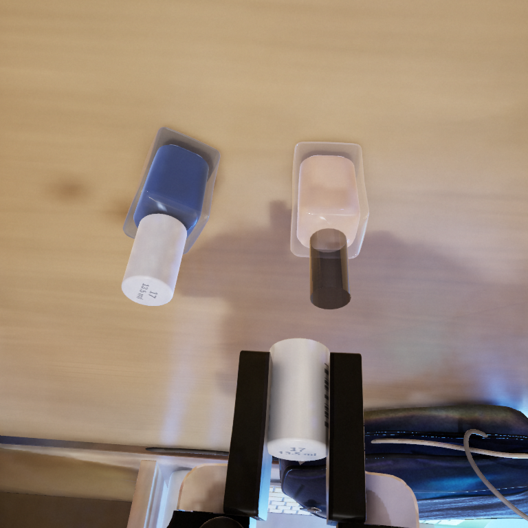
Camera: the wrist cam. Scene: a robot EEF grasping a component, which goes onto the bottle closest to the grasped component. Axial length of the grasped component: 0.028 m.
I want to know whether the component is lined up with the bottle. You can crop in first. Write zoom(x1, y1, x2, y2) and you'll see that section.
zoom(150, 200, 420, 470)
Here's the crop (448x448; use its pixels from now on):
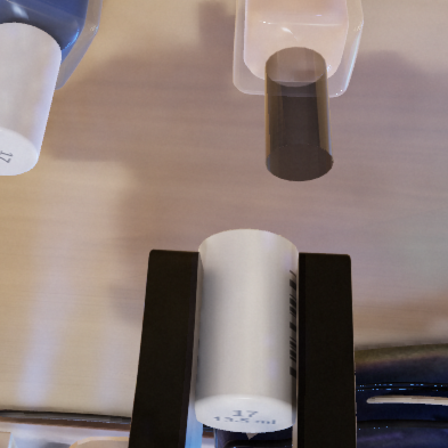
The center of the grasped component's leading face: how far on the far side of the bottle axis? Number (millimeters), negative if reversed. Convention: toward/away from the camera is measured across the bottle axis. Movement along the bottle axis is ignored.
-5.5
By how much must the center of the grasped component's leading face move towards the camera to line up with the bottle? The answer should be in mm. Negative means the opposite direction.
-5.5
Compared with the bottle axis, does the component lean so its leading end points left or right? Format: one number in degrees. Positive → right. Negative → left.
1
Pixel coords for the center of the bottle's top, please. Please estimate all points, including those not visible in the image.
(299, 163)
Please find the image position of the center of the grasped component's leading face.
(248, 253)
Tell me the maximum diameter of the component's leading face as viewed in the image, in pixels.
100
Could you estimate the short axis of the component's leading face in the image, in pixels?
47
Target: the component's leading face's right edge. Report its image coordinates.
(298, 253)
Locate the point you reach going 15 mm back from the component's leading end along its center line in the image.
(246, 337)
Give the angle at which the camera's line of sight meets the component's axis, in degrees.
62
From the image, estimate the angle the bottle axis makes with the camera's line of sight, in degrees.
56
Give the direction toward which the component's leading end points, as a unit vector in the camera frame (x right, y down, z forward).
[0.07, -0.78, 0.62]
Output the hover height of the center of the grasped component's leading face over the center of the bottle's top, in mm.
22.4
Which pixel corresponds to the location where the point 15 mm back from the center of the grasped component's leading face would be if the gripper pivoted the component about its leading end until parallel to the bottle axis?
(247, 337)
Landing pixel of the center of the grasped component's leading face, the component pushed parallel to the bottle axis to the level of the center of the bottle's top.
(249, 147)
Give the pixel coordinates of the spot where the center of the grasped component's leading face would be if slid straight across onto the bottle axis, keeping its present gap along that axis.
(303, 268)
